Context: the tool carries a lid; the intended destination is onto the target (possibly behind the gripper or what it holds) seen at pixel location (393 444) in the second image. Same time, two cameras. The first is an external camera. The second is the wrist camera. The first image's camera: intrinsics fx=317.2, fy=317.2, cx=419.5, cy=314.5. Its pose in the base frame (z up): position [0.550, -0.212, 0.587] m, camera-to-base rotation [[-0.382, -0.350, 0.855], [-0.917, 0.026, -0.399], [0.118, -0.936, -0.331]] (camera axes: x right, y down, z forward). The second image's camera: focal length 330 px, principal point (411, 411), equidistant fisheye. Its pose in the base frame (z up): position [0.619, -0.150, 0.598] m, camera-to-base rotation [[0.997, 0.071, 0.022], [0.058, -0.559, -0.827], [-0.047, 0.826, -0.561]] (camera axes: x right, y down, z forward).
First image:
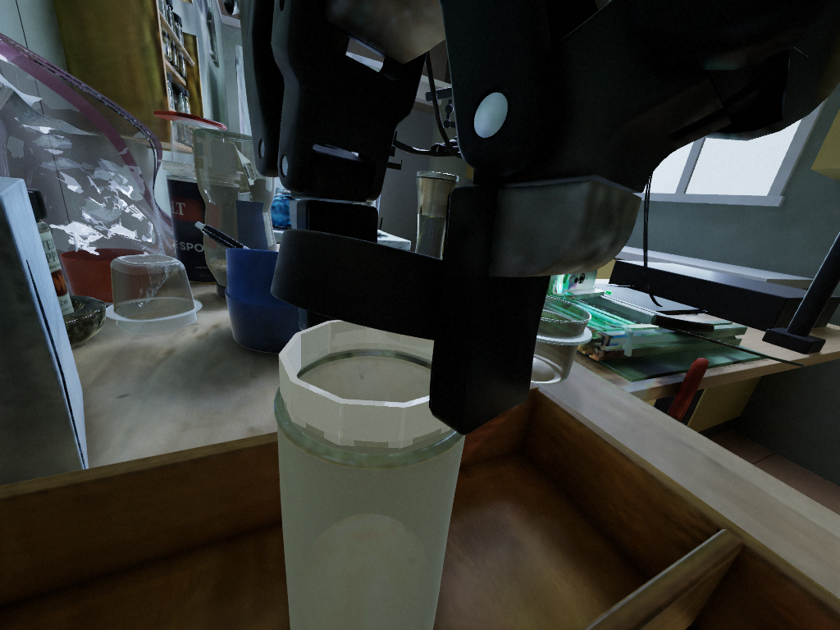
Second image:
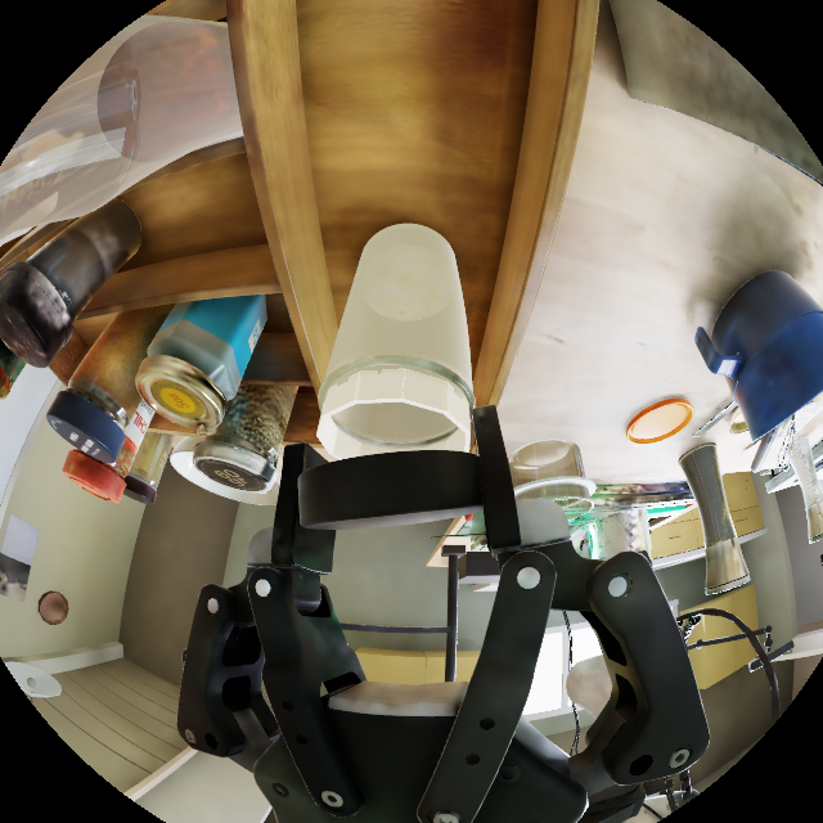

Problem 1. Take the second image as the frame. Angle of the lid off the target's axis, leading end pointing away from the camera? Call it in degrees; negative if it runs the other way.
-11

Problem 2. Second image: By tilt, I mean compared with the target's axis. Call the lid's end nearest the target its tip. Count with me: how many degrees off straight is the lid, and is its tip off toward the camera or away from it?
11 degrees, toward the camera.

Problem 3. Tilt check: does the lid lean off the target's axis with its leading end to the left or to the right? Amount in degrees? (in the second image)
10 degrees left

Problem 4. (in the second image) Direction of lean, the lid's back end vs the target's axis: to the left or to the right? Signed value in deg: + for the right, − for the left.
+10

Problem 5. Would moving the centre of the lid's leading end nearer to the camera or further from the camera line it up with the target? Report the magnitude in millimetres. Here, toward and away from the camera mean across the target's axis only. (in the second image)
1.0 mm nearer

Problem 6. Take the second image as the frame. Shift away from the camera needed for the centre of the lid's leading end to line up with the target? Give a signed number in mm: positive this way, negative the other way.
-1.0
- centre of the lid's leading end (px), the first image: (387, 315)
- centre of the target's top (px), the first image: (380, 350)
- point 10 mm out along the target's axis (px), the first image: (384, 311)
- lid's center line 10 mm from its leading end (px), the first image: (397, 273)
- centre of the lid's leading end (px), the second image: (390, 474)
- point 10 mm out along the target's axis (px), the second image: (390, 476)
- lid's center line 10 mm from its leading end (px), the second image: (394, 510)
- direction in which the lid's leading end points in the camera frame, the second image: [-0.11, -0.92, 0.38]
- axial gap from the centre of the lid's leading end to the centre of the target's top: 8.9 mm
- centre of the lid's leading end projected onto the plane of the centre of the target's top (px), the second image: (393, 446)
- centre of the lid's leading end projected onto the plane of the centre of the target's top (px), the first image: (384, 349)

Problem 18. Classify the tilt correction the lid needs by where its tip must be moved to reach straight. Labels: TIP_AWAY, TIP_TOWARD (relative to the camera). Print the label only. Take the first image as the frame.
TIP_AWAY

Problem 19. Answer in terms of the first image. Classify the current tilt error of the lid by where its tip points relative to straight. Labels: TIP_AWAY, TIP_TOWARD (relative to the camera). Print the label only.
TIP_TOWARD

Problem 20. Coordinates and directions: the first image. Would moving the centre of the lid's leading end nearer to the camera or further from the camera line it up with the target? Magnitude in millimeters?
0.3 mm nearer
